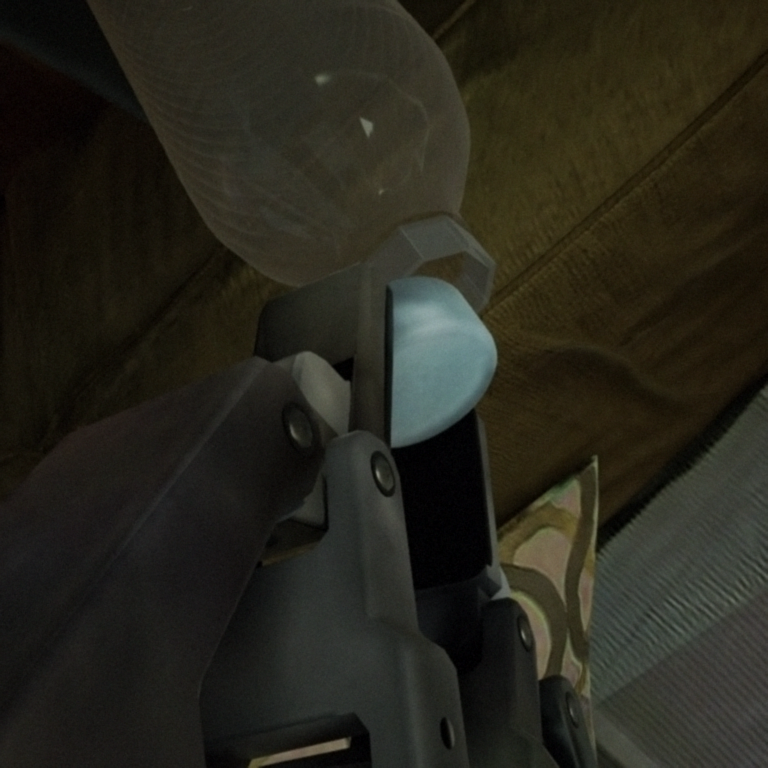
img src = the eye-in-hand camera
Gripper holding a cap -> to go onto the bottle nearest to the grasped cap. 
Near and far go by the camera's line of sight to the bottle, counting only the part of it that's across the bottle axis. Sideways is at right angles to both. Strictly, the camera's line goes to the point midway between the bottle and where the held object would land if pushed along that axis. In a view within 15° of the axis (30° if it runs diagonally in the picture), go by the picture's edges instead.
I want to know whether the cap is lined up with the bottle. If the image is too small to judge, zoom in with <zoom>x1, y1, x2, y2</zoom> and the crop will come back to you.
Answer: <zoom>210, 160, 570, 520</zoom>
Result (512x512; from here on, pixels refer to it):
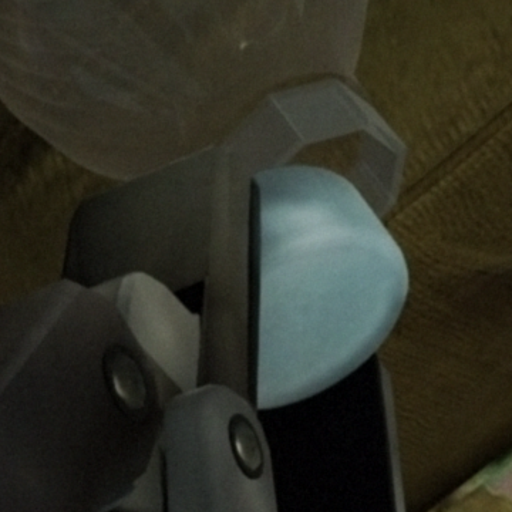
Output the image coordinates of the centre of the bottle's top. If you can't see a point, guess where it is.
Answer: (325, 199)
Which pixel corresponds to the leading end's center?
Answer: (258, 259)
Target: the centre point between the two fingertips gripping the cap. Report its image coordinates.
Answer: (239, 286)
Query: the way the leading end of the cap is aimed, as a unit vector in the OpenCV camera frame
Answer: [-0.41, -0.69, 0.60]
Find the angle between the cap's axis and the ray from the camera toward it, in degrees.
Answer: 50.8°
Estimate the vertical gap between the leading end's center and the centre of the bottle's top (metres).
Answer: 0.0041 m
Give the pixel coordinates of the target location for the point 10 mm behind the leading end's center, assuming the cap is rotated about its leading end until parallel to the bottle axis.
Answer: (293, 313)
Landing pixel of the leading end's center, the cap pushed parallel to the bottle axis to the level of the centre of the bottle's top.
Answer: (244, 238)
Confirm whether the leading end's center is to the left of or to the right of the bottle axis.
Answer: Left
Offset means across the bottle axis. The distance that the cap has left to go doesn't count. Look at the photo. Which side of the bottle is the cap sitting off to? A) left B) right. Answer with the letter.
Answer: A
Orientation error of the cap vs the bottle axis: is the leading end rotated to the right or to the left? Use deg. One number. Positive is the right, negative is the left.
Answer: 0.5
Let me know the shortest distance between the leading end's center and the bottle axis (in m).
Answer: 0.0117 m
